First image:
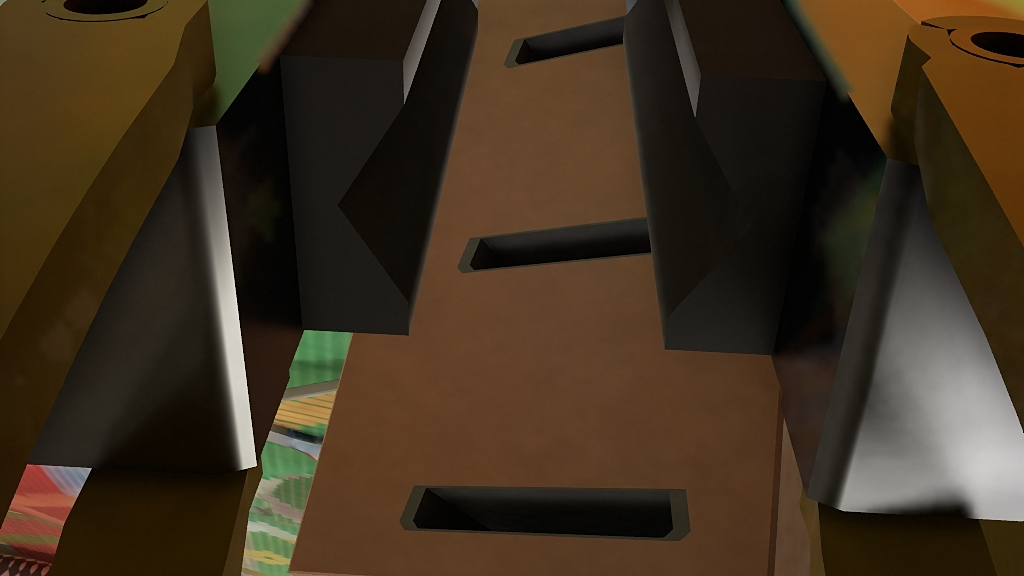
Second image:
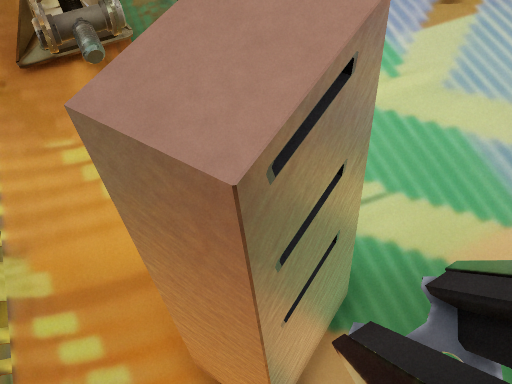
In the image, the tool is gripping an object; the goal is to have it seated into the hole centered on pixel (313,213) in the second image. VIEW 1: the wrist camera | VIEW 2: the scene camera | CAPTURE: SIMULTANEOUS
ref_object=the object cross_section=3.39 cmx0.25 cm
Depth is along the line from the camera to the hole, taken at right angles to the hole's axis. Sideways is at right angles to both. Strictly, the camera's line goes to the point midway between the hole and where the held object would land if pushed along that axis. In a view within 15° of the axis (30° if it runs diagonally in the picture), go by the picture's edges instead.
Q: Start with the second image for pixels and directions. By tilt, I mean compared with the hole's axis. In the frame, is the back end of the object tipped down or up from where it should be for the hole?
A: down
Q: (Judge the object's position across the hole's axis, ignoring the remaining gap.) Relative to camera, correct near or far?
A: Near
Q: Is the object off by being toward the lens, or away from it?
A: Away from the lens, 12.2 mm.
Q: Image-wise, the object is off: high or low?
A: Low
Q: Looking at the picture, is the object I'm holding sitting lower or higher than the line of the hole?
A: lower
